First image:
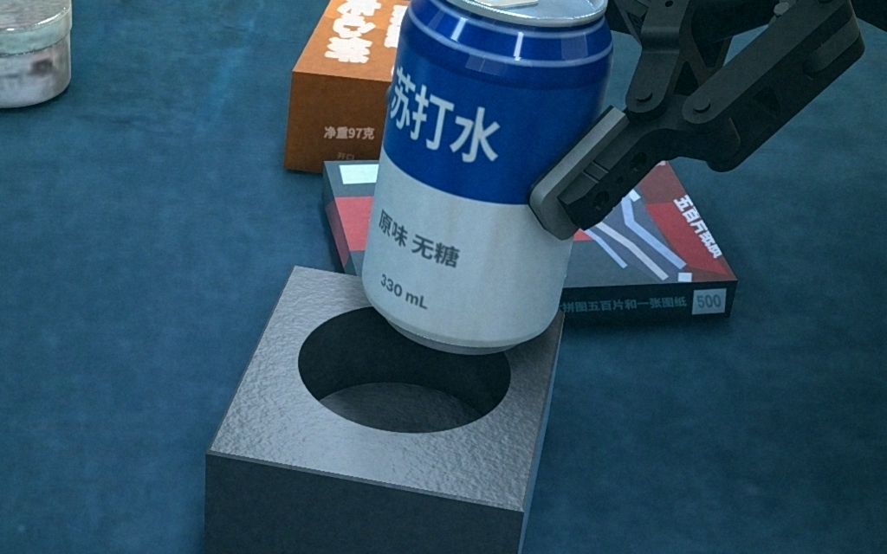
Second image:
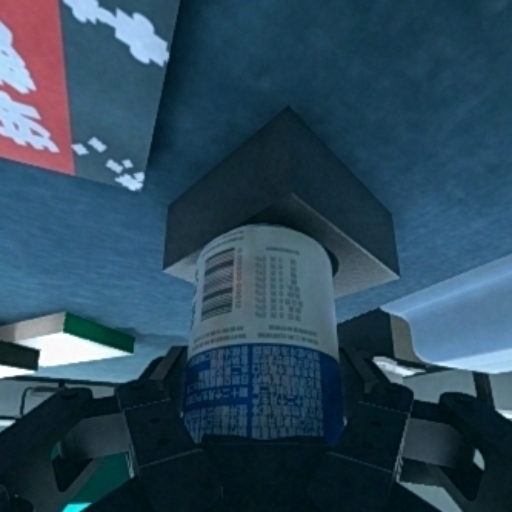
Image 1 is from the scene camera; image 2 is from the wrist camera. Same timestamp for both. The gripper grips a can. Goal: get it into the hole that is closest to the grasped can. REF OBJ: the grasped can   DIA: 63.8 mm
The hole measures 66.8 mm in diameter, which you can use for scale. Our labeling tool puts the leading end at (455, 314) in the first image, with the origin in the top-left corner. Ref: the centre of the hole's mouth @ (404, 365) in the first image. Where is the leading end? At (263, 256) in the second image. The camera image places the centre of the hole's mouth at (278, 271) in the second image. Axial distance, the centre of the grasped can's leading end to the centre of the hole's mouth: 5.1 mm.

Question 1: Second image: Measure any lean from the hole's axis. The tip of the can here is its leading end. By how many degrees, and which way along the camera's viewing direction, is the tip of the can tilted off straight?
6° away from the camera
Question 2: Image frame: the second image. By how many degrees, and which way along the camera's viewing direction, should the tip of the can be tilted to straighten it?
6° toward the camera
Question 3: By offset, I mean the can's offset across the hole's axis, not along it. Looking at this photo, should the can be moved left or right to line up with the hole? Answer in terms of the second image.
It should be moved right.
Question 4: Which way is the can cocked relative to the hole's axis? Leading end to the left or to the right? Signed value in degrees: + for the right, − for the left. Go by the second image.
1
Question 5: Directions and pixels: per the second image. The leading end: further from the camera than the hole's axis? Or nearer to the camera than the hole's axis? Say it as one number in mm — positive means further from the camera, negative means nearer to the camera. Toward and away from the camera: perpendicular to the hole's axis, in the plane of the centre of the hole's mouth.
-26.3
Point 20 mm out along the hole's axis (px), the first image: (409, 313)
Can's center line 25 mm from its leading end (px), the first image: (467, 247)
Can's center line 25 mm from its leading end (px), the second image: (262, 301)
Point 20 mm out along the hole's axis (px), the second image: (279, 304)
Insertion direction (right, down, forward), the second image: [0.00, -0.96, 0.29]
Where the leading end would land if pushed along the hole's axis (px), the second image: (263, 247)
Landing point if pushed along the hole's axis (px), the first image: (453, 327)
